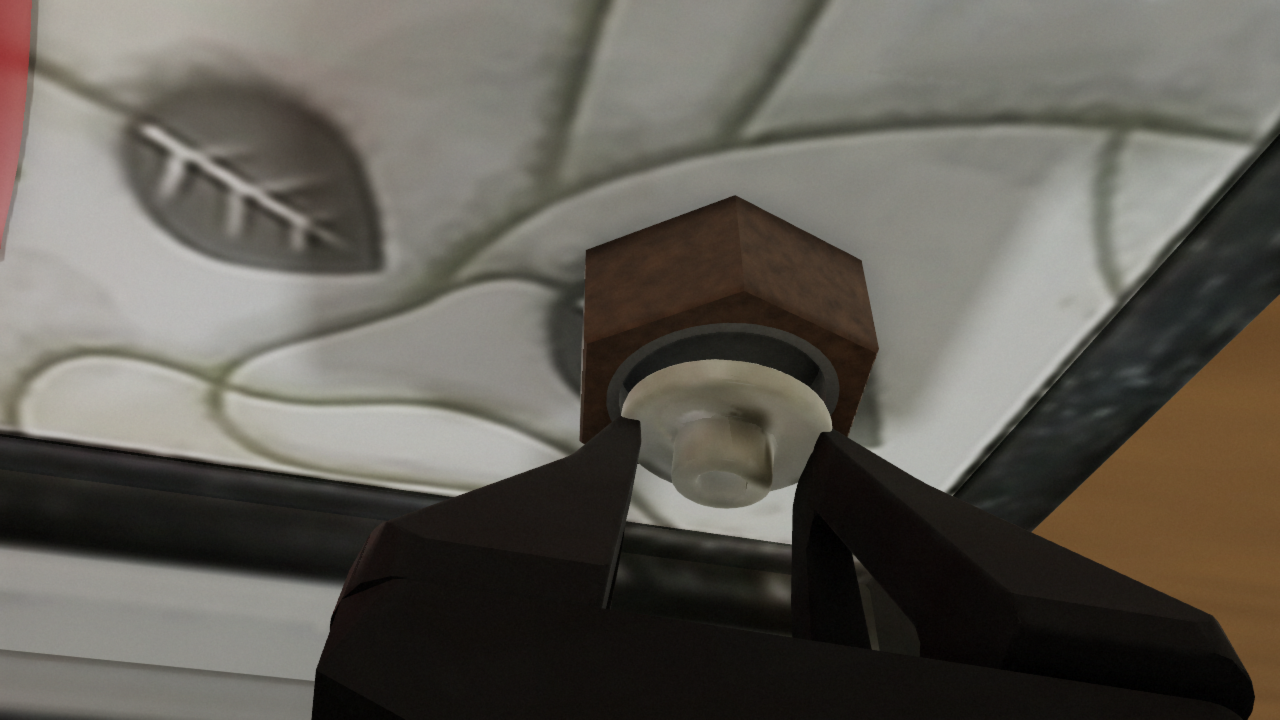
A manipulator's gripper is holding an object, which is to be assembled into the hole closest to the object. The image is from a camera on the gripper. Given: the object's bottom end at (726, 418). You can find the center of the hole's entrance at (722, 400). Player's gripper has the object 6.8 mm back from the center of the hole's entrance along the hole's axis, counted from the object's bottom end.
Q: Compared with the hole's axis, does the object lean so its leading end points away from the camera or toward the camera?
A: Toward
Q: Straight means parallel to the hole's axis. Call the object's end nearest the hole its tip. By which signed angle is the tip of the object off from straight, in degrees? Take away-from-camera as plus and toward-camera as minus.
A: -2°
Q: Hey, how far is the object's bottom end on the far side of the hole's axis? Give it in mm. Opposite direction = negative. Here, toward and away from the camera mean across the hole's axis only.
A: -5
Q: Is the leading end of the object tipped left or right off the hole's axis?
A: Right
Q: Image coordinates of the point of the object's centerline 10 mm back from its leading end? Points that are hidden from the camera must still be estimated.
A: (721, 478)
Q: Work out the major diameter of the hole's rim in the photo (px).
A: 208 px
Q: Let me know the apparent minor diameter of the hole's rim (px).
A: 126 px
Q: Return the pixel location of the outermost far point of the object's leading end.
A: (731, 473)
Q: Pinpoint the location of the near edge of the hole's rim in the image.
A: (716, 332)
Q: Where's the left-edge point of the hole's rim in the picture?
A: (619, 408)
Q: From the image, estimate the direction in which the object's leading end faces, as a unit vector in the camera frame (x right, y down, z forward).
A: [0.11, -0.80, 0.59]
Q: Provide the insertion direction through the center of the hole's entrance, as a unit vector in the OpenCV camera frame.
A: [-0.02, -0.77, 0.64]
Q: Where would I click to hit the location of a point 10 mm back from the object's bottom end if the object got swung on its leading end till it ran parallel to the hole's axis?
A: (731, 476)
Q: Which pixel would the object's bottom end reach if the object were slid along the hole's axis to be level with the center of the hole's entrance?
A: (723, 381)
